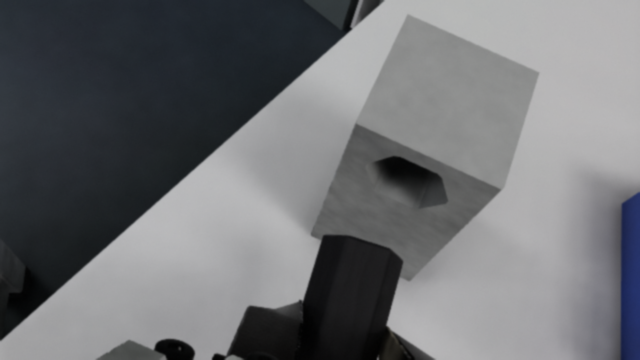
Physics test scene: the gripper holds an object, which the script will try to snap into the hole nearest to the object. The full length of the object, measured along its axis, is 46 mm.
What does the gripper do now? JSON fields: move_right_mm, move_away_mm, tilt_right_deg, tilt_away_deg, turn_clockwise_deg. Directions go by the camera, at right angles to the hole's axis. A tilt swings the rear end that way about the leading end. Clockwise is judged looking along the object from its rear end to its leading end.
{"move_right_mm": 4.2, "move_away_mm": -6.6, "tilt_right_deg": -6, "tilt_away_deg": -15, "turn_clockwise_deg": 0}
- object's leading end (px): (363, 246)
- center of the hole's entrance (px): (406, 183)
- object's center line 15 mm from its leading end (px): (347, 301)
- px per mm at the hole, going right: 3.8
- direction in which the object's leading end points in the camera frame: [0.29, -0.93, 0.24]
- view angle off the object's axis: 81 deg
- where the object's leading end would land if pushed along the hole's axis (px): (387, 189)
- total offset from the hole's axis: 8 mm
